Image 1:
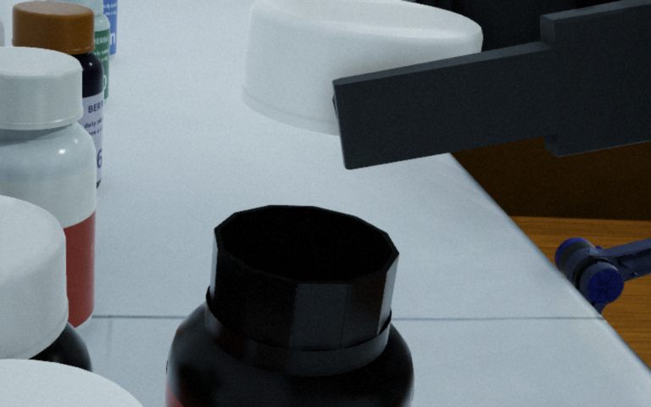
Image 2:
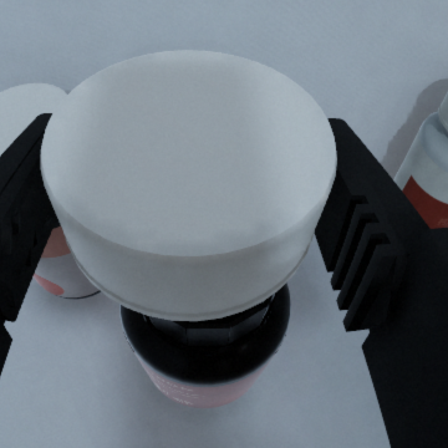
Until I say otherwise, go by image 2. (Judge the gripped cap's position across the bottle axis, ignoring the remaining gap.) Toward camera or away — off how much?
6.3 mm toward the camera.

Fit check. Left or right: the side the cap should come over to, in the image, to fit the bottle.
Right

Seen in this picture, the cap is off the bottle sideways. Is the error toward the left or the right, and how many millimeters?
Toward the left, 4.1 mm

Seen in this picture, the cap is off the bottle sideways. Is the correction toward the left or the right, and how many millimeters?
Toward the right, 4.1 mm
